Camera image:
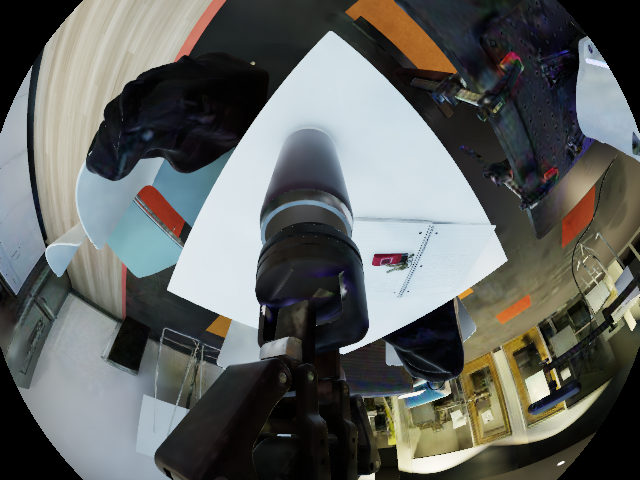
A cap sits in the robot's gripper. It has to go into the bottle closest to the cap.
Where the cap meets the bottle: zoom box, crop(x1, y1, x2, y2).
crop(230, 160, 390, 320)
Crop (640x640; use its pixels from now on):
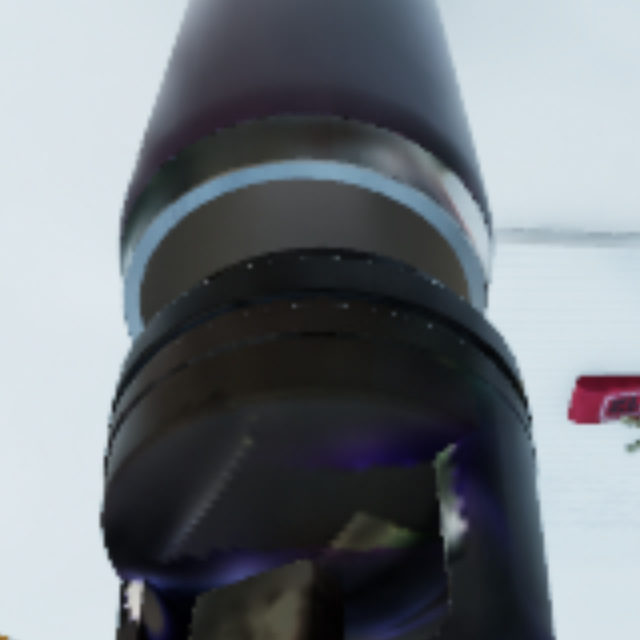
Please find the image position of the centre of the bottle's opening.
(304, 317)
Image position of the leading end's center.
(320, 396)
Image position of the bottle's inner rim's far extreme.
(304, 428)
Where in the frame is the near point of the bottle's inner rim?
(304, 175)
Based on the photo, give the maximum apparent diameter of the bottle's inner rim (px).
331 px
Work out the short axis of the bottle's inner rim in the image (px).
250 px
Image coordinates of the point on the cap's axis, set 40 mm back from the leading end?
(320, 564)
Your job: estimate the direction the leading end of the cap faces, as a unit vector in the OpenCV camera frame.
[-0.03, -0.62, 0.78]
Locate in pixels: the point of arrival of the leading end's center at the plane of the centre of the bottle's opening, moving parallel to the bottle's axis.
(320, 318)
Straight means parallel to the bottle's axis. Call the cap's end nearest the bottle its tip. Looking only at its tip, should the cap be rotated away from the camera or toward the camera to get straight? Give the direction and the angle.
Toward the camera, 3°
